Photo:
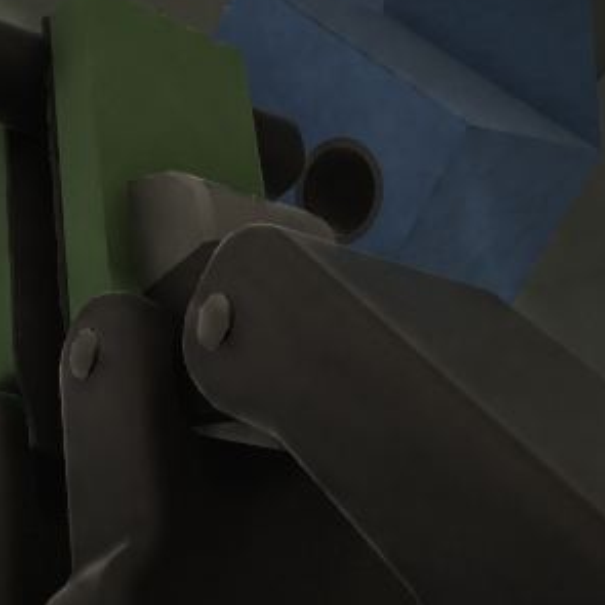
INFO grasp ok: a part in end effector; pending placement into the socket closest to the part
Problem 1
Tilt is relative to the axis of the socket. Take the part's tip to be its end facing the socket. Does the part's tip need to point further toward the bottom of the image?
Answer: No
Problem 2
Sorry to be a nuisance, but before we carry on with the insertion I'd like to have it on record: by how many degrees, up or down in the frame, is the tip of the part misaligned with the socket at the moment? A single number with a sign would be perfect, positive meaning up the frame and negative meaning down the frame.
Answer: -7.8°
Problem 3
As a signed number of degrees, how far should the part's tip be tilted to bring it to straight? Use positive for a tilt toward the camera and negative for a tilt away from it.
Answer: -14.4°
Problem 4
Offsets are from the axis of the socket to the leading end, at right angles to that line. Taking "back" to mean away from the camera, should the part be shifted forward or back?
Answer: back
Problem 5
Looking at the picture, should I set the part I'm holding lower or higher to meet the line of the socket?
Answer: lower
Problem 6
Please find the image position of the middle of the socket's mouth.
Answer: (338, 191)
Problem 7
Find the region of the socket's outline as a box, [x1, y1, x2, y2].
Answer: [302, 147, 375, 236]
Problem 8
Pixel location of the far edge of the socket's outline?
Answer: (302, 186)
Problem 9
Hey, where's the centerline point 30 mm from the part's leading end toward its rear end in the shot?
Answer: (86, 99)
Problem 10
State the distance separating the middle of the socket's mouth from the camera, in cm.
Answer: 19.2 cm
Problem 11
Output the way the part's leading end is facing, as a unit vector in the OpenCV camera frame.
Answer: [0.80, 0.26, 0.55]
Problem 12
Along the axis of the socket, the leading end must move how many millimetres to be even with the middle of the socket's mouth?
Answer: 16 mm
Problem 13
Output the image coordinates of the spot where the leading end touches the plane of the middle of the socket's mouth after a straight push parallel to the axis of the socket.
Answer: (368, 176)
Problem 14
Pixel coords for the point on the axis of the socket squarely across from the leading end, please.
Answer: (261, 181)
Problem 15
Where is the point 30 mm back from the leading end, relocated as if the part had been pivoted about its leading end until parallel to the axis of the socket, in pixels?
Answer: (119, 140)
